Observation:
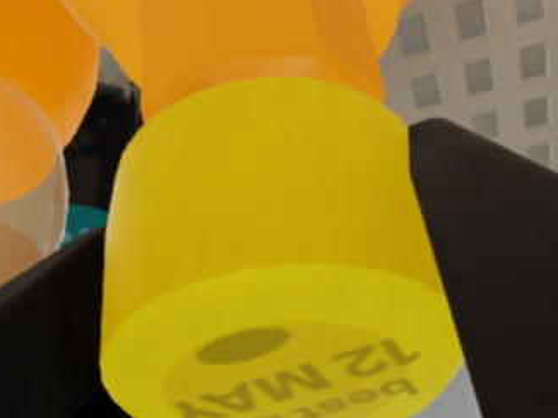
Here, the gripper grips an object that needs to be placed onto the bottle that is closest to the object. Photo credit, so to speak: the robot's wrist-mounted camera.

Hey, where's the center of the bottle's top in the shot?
(264, 134)
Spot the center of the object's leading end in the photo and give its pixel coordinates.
(270, 190)
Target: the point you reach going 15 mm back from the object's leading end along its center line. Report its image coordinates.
(284, 338)
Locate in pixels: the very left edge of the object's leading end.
(117, 206)
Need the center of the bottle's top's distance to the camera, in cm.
7.1 cm
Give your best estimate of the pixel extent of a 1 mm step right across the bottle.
10.9
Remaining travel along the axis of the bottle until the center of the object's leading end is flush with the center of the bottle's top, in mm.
5 mm
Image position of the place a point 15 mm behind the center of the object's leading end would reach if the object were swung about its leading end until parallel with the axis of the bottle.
(287, 343)
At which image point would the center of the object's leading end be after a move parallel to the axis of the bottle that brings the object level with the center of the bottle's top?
(265, 152)
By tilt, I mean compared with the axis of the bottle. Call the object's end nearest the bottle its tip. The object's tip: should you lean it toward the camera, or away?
toward
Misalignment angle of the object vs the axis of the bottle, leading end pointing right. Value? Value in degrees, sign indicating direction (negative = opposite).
1
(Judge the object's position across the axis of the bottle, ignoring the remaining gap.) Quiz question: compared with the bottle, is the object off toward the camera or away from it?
Away from it
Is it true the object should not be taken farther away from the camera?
Yes
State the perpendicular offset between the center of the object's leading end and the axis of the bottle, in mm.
3 mm
